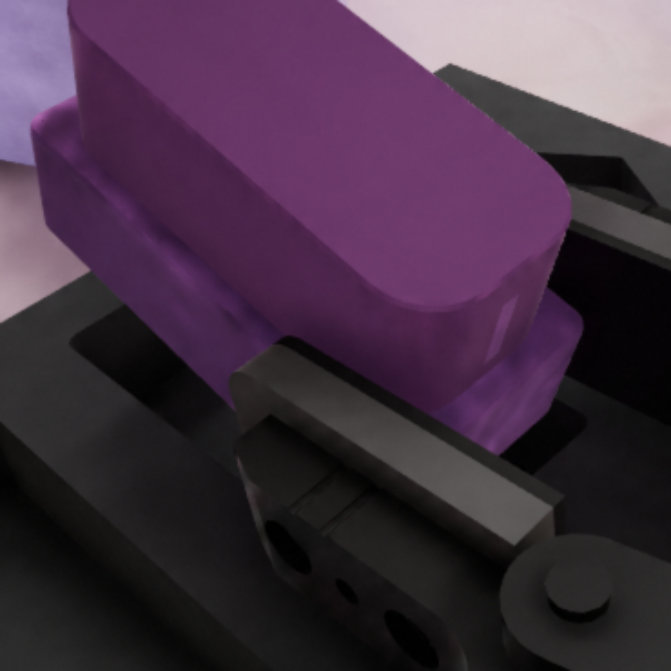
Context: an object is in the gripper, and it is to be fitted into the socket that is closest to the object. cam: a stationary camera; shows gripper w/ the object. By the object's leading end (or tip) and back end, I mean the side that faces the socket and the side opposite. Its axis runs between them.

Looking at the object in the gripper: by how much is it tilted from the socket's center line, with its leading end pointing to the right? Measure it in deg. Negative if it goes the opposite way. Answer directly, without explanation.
-11
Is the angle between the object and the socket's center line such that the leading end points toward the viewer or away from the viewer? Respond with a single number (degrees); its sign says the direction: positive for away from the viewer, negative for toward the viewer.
17
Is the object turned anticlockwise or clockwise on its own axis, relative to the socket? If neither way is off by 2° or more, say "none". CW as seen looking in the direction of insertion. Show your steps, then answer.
Across its leading end, its midline runs from (134, 167) to (474, 478)
Matched to the socket, that would run from (139, 165) to (469, 482)
So it's rolled about 1° anticlockwise
Final answer: none
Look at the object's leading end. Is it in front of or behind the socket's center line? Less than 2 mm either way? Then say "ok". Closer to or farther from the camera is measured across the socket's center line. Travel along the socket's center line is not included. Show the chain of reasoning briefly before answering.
Leading end at (292, 312), socket at (309, 378)
Gap along the axis ≈ 10.9 mm
Pushed straight in, it lands at (307, 375)
Its miss has a component of 3.0 px away from the viewer
Scale that way ≈ 5.03 px/mm
Offset = 3.0 / 5.03 = 0.6 mm
Final answer: ok
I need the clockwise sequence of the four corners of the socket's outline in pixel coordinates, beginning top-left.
(63, 341), (253, 226), (594, 420), (391, 598)
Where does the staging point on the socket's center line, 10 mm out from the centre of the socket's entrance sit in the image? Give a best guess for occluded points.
(296, 320)
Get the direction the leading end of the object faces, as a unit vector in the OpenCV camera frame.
[-0.15, 0.59, 0.80]
